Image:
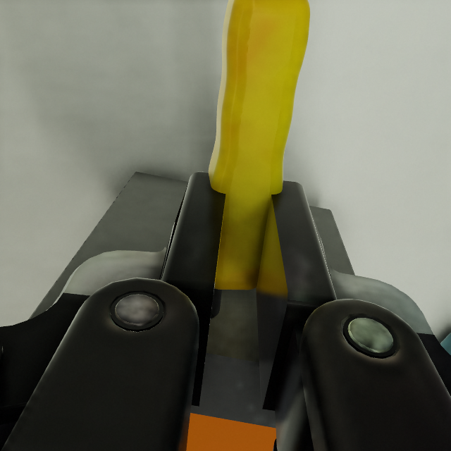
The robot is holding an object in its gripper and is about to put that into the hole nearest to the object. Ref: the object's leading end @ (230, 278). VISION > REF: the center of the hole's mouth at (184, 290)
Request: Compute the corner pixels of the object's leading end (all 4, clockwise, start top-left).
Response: (203, 262), (251, 264), (260, 294), (207, 293)
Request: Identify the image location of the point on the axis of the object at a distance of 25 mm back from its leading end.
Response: (246, 166)
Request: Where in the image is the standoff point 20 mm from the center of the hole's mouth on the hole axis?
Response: (198, 208)
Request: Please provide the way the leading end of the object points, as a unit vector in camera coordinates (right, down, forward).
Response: [-0.11, 0.88, 0.47]
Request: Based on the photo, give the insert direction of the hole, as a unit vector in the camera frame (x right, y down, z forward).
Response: [-0.18, 0.86, 0.47]
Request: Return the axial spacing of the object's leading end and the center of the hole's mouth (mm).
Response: 5.0 mm
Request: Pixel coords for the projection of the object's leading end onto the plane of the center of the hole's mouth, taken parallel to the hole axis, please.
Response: (226, 296)
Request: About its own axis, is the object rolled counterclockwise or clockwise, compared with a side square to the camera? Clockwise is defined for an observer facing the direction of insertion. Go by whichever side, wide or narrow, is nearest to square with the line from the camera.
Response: counterclockwise
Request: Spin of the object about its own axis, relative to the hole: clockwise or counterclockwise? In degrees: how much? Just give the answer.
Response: counterclockwise, 10°
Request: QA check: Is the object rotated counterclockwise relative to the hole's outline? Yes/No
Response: Yes
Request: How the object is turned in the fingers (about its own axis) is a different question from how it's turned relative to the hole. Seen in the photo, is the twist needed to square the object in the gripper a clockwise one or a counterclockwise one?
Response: It's a clockwise twist.
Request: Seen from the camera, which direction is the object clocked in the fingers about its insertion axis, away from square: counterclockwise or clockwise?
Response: counterclockwise
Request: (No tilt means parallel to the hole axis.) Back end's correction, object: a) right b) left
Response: a
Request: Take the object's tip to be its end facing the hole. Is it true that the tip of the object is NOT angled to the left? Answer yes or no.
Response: yes
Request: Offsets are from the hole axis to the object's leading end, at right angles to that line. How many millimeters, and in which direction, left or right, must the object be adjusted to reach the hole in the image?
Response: 9.1 mm, left
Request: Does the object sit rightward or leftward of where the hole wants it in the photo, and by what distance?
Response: Rightward, 9.1 mm
